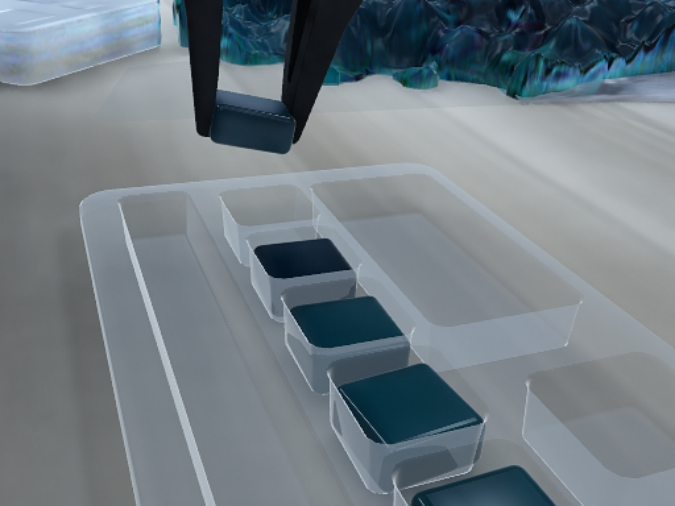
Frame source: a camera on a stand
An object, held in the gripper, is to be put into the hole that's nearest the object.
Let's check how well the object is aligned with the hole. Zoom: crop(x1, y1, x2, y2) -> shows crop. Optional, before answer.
crop(90, 30, 350, 290)
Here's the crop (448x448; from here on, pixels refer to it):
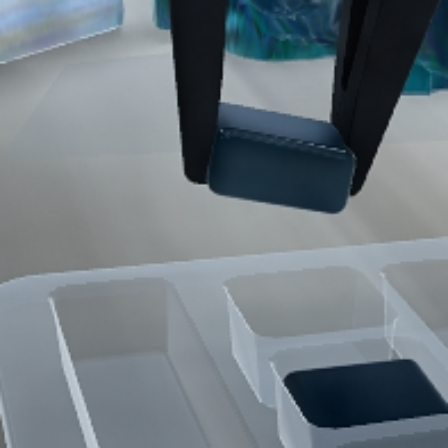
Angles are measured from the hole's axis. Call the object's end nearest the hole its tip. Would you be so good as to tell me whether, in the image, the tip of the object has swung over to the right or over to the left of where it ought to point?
It has swung 11° over to the left.
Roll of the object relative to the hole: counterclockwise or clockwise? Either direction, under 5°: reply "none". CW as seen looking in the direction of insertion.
clockwise
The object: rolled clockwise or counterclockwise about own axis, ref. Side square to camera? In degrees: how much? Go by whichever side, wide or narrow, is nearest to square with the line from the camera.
counterclockwise, 9°
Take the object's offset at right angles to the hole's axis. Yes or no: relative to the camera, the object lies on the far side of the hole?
Yes
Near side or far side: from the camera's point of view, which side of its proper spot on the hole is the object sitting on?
Far side
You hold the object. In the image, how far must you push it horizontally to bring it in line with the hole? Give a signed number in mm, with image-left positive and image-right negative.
-6.1 mm
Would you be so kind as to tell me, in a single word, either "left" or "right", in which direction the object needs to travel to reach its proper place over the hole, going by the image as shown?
right
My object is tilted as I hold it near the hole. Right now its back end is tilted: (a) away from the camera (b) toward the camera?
a
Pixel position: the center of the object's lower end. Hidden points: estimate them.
(268, 189)
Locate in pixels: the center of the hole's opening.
(309, 299)
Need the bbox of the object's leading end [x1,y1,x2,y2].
[196, 160, 345, 220]
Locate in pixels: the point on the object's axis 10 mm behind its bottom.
(281, 123)
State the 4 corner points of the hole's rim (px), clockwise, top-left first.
(220, 278), (354, 265), (403, 322), (257, 339)
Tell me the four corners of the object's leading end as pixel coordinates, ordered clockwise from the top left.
(196, 160), (324, 182), (345, 220), (206, 197)
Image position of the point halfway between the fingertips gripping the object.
(270, 184)
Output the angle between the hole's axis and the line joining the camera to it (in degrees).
66°
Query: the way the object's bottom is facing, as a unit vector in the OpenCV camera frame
[-0.23, 0.90, 0.36]
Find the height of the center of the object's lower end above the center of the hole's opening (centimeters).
1.62 cm
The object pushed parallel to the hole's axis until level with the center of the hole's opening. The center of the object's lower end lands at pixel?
(269, 289)
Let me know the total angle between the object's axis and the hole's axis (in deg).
12°
